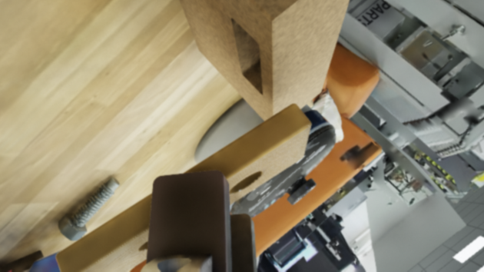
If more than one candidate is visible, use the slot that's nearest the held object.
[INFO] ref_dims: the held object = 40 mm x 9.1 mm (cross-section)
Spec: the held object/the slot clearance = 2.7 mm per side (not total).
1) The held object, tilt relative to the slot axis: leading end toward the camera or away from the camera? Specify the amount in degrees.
Toward, 1 degree
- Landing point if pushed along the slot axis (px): [309, 124]
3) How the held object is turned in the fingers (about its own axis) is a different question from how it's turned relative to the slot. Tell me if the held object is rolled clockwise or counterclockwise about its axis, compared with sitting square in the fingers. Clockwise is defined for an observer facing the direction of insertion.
Clockwise
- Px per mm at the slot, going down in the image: 2.6
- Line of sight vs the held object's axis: 77 degrees
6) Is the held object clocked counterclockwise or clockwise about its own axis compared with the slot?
Counterclockwise
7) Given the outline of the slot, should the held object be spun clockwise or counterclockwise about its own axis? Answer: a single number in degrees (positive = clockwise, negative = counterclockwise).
2
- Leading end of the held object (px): [300, 132]
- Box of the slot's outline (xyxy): [230, 16, 263, 96]
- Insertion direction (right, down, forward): [0.78, -0.62, 0.08]
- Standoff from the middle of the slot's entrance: 4.2 mm
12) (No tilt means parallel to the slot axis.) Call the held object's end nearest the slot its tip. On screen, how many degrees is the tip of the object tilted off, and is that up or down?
7°, down
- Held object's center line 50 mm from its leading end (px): [181, 208]
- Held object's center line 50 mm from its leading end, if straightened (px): [191, 223]
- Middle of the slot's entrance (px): [248, 61]
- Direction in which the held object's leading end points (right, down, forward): [0.85, -0.53, 0.05]
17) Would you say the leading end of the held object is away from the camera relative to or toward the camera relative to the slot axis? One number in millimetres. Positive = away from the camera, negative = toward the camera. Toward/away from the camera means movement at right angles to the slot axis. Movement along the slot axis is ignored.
-7.6
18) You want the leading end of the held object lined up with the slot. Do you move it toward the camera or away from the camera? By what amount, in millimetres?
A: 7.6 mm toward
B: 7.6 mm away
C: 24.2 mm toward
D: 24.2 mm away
B
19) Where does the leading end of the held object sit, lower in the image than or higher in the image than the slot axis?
Lower
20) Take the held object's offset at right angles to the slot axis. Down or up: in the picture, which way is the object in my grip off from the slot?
down
